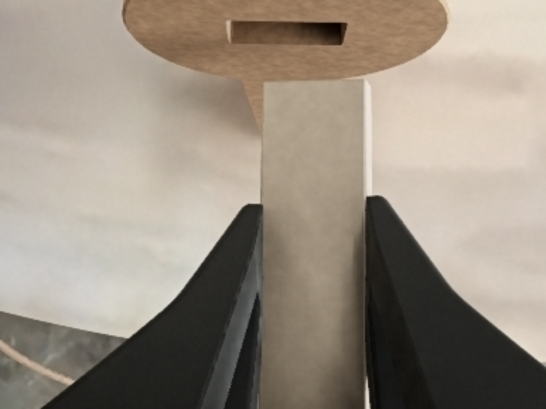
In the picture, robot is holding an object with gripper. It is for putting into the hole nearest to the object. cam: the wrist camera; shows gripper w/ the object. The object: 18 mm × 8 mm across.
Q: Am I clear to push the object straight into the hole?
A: No. Swing the object's rear end 7.3° toward the viewer, pivoting on its leading end. Roll it 14.2° clockwise, as seen from its rear end. Shift the object 5.5 mm to the left and 1.9 mm toward the viewer. Then slide it straight in.
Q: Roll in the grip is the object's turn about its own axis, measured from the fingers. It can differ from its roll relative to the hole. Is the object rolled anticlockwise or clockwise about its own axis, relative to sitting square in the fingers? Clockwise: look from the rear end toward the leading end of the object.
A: Anticlockwise
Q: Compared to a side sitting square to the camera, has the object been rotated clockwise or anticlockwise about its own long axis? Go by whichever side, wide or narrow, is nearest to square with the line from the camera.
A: Anticlockwise
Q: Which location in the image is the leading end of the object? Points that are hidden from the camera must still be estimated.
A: (317,83)
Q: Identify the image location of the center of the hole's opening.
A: (286,33)
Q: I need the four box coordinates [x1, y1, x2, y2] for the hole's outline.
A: [225, 20, 348, 45]
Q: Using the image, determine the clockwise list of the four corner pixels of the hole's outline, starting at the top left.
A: (225,20), (348,22), (342,45), (229,43)
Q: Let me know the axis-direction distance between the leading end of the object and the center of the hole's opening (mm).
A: 8.8 mm
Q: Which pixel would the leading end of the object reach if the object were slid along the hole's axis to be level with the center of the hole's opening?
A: (317,37)
